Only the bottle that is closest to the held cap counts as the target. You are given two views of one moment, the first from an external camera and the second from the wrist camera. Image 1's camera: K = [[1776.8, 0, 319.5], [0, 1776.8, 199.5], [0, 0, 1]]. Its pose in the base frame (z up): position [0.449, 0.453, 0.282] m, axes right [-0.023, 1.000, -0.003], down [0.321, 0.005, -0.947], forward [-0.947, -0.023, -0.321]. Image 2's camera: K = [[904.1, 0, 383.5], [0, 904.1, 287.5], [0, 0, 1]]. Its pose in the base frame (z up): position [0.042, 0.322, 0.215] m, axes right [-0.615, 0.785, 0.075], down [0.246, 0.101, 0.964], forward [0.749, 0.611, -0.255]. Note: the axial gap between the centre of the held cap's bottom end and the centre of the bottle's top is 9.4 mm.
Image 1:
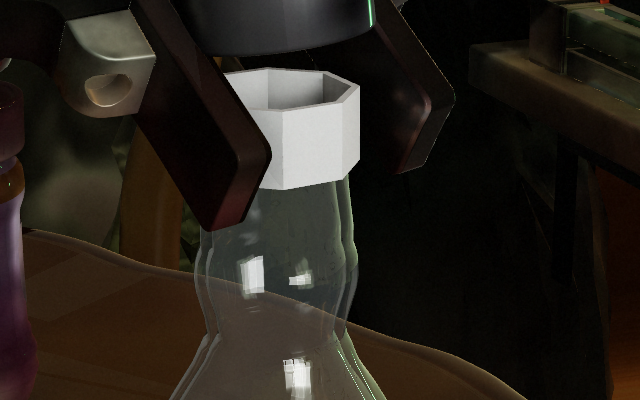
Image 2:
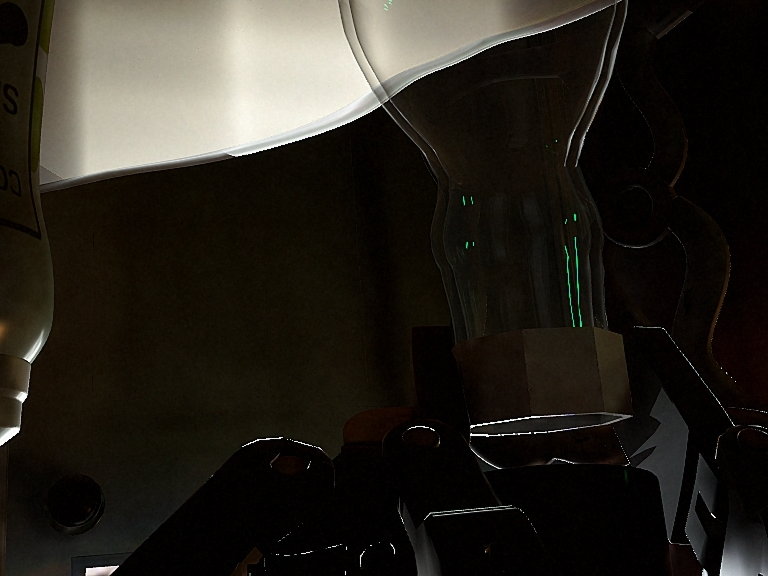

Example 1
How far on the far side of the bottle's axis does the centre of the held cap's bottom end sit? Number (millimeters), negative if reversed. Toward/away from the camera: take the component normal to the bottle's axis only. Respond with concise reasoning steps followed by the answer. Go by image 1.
Image 1: leading end at (277, 36), bottle at (274, 88)
Image 2: leading end at (550, 481), bottle at (541, 425)
Let g be the gap along the axis, d the offset away from image 1's camera, and s the offset to the right in image 1
s ≈ 0.7 mm
In image 1 it looks 9.0 mm out along the axis: 0.97 g + 0.26 d = 9.0
In image 2 it looks 0.3 mm across the axis (right is positive): 0.71 d + 0.7 s = 0.3
Solving: g = 9.4 mm, d = -0.3 mm
Final answer: -0.3
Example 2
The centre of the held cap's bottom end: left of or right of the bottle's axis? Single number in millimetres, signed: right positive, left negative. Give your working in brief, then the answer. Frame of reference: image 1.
Leading end at (277, 36), bottle at (274, 88)
Gap along the axis ≈ 9.4 mm
Pushed straight on, it lands at (278, 88)
Its miss has a component of 3.9 px right
Scale that way ≈ 5.67 px/mm
Offset = 3.9 / 5.67 = 0.7 mm
Final answer: 0.7
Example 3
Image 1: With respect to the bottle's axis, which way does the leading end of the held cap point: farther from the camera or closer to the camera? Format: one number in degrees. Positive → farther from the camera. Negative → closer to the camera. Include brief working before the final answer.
If it were straight, the held cap would be seen about 77° from end-on
It's seen about 81° from end-on
Its back end leans 81 - 77 = 4° farther from the camera, so its leading end points closer to the camera
Final answer: -4
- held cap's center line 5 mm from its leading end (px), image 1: (274, 8)
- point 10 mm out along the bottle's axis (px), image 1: (273, 33)
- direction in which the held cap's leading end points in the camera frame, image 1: [0.12, 0.96, 0.26]
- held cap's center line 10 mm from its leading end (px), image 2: (555, 543)
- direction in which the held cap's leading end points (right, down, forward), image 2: [-0.02, -0.93, 0.37]
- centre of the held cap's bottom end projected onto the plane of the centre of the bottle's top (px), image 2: (543, 425)
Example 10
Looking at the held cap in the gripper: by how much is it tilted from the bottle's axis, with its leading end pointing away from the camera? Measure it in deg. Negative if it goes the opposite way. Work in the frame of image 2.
7
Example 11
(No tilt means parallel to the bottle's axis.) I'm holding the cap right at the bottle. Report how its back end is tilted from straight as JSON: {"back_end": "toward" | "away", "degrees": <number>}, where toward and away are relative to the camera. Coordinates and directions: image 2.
{"back_end": "toward", "degrees": 7}
